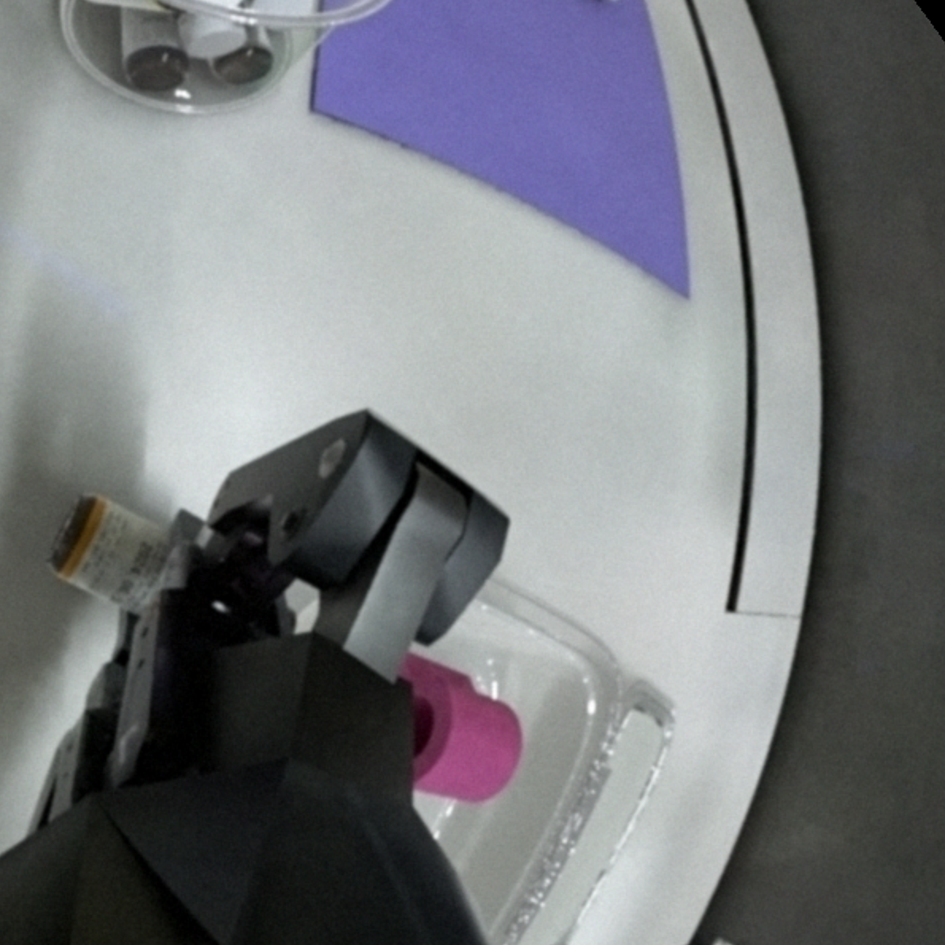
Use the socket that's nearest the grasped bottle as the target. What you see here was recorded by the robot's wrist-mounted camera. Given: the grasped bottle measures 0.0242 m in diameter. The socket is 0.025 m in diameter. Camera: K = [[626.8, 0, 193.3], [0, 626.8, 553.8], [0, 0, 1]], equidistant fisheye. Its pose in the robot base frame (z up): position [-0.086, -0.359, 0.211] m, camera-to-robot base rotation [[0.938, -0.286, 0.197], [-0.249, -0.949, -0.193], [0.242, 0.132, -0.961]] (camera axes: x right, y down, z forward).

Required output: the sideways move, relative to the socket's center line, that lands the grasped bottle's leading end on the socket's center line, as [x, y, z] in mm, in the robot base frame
[-10.0, -12.5, -9.1]
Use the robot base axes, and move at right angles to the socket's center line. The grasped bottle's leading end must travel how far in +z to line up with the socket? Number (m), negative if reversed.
-0.0091
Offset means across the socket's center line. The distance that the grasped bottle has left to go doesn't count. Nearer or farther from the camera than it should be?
nearer
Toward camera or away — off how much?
11.4 mm toward the camera.
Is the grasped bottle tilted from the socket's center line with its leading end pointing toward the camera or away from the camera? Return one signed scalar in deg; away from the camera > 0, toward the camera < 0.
1
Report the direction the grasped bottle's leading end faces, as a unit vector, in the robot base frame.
[0.73, -0.69, 0.00]
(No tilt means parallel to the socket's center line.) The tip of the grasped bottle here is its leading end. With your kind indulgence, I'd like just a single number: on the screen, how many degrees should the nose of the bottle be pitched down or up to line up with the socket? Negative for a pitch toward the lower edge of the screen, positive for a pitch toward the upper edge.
+5°
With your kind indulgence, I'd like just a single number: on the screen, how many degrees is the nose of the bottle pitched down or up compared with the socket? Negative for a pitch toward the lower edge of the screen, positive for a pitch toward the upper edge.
-5°
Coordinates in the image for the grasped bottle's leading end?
[278, 635]
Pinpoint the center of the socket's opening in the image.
[409, 728]
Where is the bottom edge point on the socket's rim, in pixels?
[397, 761]
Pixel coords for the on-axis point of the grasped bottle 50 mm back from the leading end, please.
[128, 561]
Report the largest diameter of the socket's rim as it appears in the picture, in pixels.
69 px
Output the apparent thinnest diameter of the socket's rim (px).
43 px
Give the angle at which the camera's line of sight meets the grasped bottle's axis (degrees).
64°
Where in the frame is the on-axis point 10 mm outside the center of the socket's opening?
[389, 722]
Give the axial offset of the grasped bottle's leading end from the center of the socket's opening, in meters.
0.0694 m
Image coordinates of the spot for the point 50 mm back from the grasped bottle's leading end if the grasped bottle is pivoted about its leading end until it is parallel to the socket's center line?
[122, 575]
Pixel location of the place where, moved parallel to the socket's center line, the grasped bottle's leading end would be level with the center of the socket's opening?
[442, 697]
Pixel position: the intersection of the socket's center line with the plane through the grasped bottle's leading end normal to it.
[246, 674]
